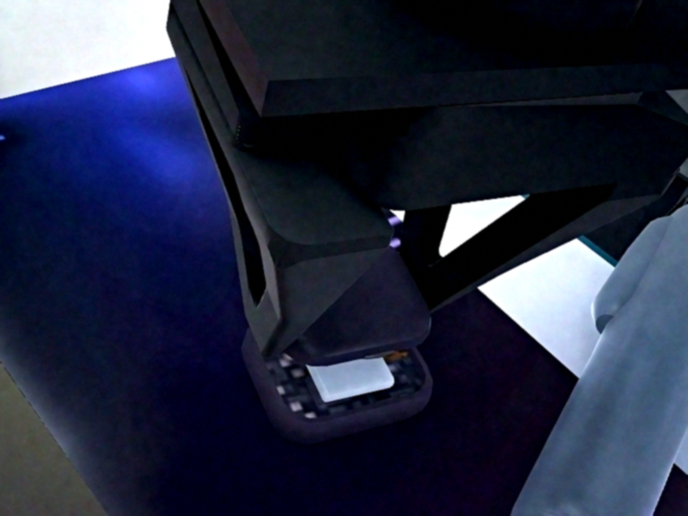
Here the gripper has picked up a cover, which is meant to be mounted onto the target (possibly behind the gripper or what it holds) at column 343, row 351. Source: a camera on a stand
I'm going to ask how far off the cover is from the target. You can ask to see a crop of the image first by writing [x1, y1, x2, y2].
[180, 220, 450, 490]
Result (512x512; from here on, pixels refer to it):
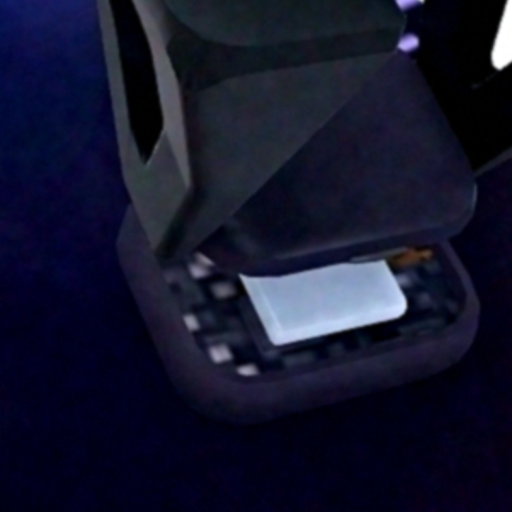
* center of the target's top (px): (310, 248)
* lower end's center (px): (306, 152)
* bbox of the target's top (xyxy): [209, 171, 413, 335]
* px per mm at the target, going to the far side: 5.6
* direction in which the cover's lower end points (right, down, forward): [-0.26, 0.63, 0.73]

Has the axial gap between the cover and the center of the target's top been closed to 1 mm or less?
no
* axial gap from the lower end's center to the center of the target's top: 9.8 mm
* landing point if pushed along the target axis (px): (292, 199)
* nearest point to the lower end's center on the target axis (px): (325, 201)

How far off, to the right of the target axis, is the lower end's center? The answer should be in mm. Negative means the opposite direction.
-4.4

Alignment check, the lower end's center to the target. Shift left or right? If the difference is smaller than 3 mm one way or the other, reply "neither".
right

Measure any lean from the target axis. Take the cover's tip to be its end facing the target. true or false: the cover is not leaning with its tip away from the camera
false

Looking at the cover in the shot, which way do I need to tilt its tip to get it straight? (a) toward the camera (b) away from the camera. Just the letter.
a

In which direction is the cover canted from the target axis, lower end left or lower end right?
left

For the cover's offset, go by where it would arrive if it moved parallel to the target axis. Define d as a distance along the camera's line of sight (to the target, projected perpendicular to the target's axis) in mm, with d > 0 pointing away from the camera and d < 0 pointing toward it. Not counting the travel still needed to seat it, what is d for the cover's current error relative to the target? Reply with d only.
7.6

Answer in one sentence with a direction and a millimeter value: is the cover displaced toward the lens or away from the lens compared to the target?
It is displaced 7.6 mm away from the lens.
